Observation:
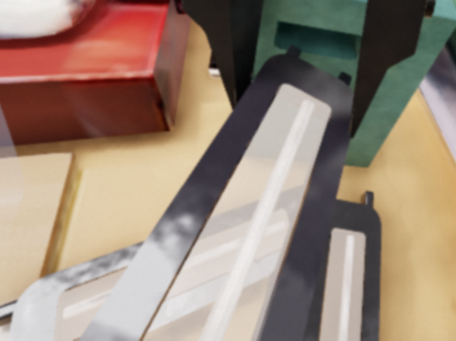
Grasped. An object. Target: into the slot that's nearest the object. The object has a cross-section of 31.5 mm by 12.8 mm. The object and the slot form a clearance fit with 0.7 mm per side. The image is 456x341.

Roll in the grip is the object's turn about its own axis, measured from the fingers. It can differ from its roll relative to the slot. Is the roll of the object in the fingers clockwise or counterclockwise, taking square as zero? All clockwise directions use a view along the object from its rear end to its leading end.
clockwise
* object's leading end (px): (317, 67)

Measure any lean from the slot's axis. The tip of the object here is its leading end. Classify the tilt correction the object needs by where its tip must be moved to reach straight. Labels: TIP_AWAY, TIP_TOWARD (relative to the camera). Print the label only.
TIP_TOWARD
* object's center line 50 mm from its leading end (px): (258, 202)
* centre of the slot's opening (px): (318, 42)

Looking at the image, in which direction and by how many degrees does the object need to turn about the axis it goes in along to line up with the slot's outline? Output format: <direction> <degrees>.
counterclockwise 12.1

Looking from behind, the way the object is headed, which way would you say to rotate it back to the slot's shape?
Counterclockwise.

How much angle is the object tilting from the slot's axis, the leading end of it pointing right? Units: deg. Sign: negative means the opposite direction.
12.8

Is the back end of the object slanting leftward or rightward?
It slants leftward.
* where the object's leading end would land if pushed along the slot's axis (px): (319, 41)
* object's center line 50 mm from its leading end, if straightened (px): (305, 223)
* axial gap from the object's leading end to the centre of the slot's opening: 13.4 mm
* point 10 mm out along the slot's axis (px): (317, 61)
